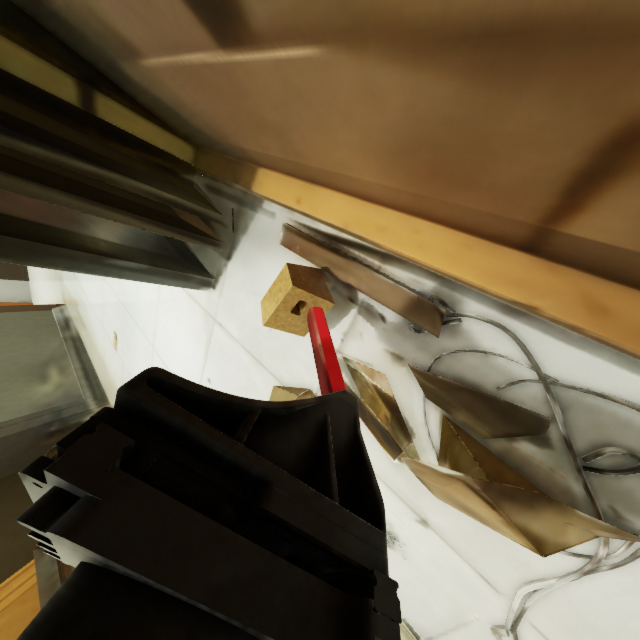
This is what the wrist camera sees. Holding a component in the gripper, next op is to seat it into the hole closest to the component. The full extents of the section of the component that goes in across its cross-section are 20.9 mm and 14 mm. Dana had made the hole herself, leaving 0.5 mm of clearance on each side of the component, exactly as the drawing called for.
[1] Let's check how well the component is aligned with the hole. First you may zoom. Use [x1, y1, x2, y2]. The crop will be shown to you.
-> [260, 270, 370, 380]
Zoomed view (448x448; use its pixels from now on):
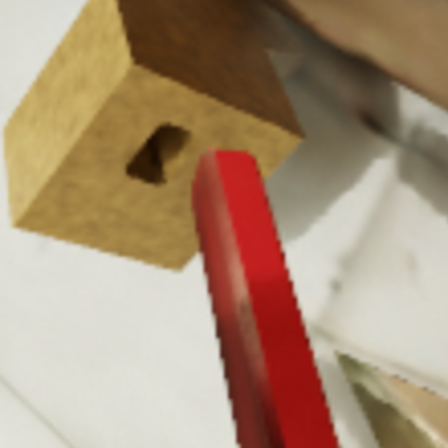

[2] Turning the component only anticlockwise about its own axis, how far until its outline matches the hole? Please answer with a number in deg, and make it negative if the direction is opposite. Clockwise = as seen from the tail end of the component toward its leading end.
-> -22

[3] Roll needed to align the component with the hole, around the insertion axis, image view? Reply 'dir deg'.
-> cw 22

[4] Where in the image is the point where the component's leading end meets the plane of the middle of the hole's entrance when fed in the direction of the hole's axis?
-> [206, 128]

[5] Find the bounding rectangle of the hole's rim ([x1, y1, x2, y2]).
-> [120, 120, 205, 188]

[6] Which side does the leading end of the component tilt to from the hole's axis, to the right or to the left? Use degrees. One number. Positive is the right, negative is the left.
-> +4

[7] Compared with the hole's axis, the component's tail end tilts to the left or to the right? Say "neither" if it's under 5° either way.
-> neither

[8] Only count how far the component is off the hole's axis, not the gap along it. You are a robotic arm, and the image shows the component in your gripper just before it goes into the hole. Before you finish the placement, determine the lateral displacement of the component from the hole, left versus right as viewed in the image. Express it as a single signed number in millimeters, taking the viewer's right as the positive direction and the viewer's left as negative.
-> +14.2 mm

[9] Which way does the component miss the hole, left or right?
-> right

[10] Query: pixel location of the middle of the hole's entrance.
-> [162, 155]

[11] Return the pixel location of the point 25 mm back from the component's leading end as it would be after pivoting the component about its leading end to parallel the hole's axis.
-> [243, 235]

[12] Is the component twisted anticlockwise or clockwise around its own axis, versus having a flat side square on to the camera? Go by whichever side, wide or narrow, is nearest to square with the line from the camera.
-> clockwise

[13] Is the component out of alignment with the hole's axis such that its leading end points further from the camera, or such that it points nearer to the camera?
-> further

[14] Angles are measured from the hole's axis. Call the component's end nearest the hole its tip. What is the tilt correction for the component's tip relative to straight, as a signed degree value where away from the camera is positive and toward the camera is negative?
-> -4°

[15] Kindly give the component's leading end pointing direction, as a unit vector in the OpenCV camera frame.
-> [-0.17, -0.69, 0.70]

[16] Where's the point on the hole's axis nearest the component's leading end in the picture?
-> [173, 195]

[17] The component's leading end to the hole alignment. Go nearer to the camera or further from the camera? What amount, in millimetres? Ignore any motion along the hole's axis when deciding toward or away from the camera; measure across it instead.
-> 5.2 mm further

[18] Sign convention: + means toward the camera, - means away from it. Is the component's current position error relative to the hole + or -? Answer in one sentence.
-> The error is +.

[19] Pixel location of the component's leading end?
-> [220, 167]
